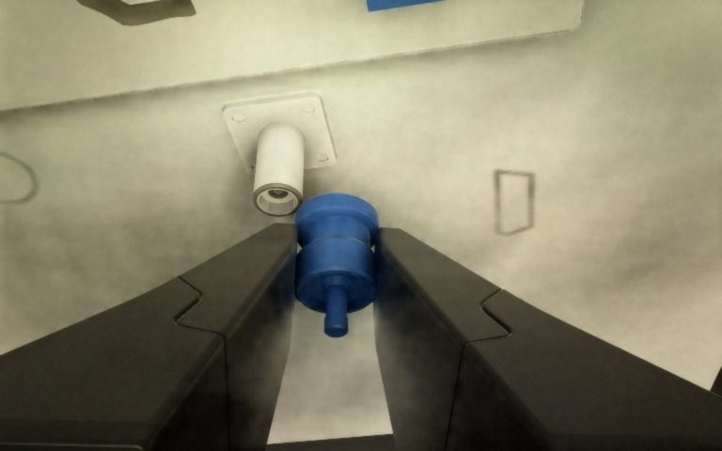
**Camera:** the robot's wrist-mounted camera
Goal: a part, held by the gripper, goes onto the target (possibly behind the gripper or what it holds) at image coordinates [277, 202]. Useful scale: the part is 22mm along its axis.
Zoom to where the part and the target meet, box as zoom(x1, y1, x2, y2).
zoom(230, 150, 460, 380)
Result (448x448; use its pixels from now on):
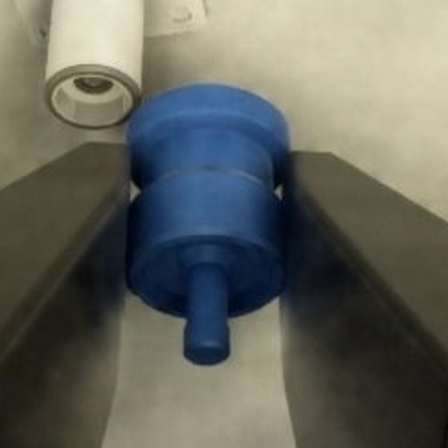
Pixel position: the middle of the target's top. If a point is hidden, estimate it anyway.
x=92, y=101
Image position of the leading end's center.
x=207, y=134
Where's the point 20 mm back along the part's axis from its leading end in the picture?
x=206, y=331
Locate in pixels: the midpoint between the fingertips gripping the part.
x=218, y=183
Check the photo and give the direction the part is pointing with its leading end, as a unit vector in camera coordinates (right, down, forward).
[-0.02, -0.78, 0.63]
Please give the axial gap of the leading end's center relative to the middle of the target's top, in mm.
1 mm
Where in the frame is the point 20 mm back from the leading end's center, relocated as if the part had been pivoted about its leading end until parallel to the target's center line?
x=207, y=332
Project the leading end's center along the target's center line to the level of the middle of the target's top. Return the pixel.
x=207, y=122
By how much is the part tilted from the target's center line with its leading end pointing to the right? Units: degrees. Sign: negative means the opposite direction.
0.2
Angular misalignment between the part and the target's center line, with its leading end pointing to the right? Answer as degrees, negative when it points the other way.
0.2
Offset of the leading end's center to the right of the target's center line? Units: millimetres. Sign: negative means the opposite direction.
10
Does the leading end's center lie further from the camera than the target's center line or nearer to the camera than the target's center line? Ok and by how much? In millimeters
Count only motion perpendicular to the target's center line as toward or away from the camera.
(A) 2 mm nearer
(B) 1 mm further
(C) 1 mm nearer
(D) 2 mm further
D
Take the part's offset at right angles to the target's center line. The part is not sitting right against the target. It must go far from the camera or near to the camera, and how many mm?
Near to the camera, by 2 mm.
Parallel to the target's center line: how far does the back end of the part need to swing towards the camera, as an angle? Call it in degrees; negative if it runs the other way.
-0.3
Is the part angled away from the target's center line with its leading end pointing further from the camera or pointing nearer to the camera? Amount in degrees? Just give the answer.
further, 0.3°
